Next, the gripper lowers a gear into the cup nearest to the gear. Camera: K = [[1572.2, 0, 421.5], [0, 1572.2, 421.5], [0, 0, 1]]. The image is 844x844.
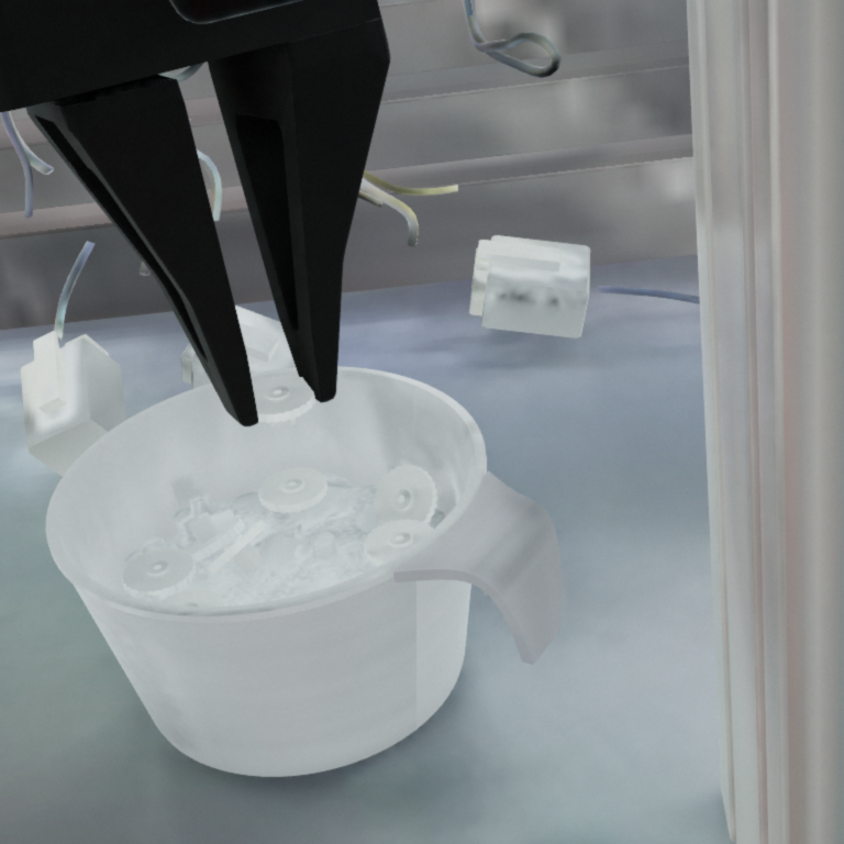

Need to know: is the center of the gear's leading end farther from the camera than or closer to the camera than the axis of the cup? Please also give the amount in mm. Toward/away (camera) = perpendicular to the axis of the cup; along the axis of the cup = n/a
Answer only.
Farther, 8 mm
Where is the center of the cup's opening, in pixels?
x=265, y=475
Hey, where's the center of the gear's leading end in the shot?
x=283, y=422
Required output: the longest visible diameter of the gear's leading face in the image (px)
24 px
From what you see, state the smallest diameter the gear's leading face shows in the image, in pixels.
13 px
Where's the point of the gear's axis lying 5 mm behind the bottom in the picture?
x=279, y=402
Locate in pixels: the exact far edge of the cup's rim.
x=246, y=378
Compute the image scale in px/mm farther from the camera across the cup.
2.5
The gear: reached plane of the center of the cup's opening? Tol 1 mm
No
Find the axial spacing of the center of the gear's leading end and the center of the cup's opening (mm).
7 mm
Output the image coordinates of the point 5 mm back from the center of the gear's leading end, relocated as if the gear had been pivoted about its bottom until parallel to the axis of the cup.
x=279, y=402
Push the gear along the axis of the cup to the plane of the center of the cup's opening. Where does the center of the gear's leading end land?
x=289, y=451
